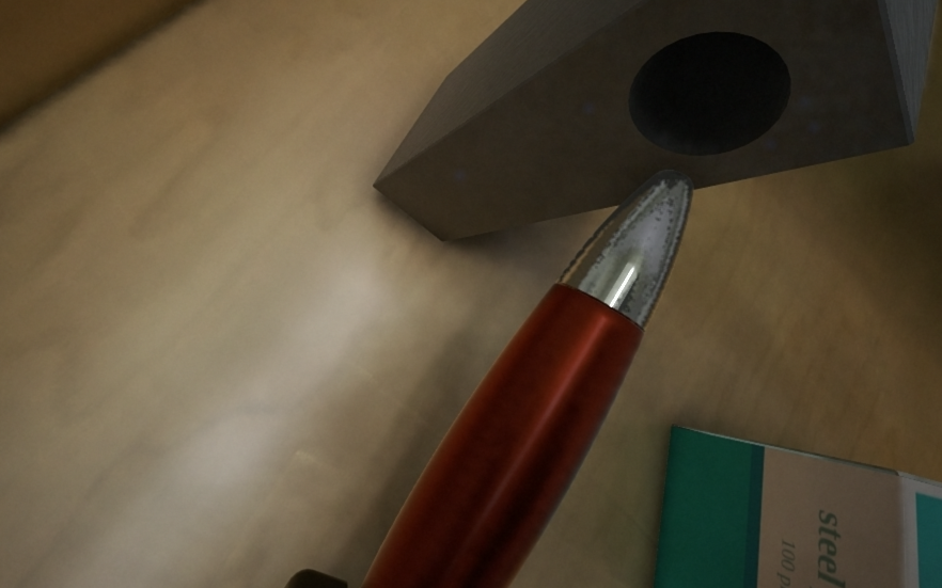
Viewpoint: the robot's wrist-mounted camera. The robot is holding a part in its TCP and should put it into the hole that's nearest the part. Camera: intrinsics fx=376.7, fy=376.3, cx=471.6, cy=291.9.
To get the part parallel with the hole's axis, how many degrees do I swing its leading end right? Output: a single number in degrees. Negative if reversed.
-10
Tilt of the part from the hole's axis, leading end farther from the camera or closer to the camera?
closer
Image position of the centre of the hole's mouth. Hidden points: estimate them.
(700, 103)
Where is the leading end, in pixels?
(676, 179)
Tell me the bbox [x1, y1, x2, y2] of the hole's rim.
[628, 32, 790, 155]
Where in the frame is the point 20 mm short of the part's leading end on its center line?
(571, 348)
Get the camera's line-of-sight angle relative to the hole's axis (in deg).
40
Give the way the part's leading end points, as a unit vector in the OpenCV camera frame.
[0.52, -0.85, -0.02]
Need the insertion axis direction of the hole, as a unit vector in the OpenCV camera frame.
[0.45, -0.85, 0.28]
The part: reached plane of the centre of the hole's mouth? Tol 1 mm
no
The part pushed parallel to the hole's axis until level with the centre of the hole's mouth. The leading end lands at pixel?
(705, 103)
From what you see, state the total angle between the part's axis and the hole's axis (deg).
18
